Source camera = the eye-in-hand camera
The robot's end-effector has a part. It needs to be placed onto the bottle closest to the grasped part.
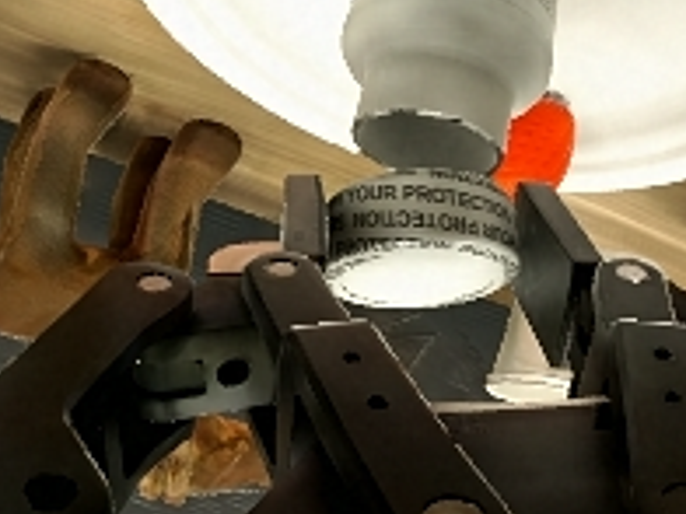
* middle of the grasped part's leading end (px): (416, 208)
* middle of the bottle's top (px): (426, 148)
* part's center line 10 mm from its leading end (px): (419, 254)
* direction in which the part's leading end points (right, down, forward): [0.00, -0.87, 0.50]
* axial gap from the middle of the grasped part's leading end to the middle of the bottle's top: 11.8 mm
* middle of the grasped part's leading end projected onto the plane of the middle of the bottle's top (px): (427, 157)
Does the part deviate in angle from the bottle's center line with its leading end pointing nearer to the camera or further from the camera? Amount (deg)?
further, 3.3°
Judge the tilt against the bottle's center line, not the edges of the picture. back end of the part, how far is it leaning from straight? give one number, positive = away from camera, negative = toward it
-3.3°
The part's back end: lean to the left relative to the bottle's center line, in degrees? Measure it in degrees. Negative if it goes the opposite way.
-14.9
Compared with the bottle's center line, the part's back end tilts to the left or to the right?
right
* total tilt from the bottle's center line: 15.3°
